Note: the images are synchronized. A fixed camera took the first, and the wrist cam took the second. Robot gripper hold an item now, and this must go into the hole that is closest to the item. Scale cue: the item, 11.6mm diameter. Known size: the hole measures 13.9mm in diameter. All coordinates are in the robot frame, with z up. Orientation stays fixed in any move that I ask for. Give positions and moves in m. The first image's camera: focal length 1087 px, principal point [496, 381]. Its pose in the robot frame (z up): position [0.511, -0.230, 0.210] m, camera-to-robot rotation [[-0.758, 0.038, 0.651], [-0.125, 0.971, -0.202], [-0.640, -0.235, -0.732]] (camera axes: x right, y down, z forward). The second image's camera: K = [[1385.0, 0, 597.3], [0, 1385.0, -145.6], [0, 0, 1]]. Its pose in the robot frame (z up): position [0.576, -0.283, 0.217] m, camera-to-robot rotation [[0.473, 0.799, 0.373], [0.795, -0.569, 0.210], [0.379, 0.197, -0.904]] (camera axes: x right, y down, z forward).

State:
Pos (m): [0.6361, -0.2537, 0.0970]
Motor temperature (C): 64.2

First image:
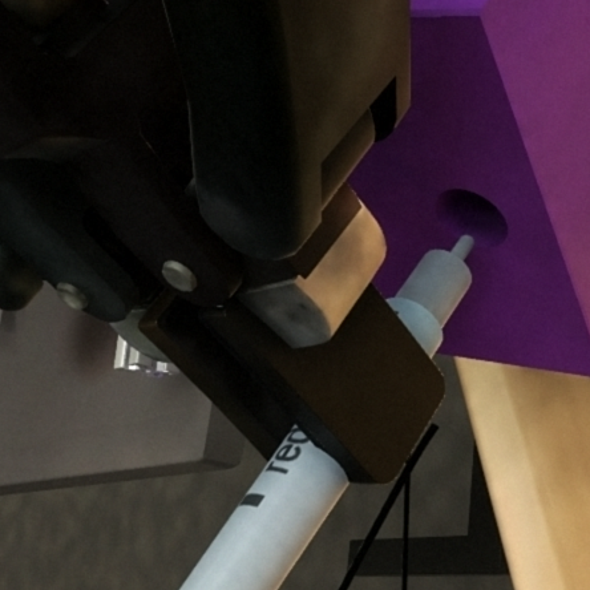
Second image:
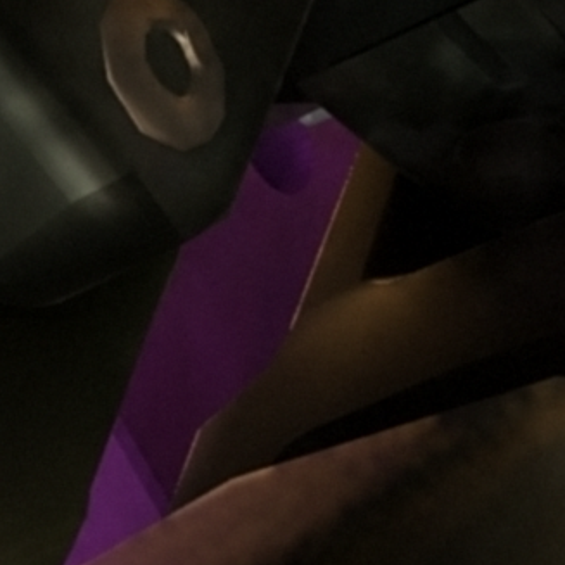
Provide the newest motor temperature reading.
64.2 C

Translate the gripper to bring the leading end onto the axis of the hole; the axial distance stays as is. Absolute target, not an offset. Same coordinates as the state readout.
[0.6349, -0.2548, 0.0993]
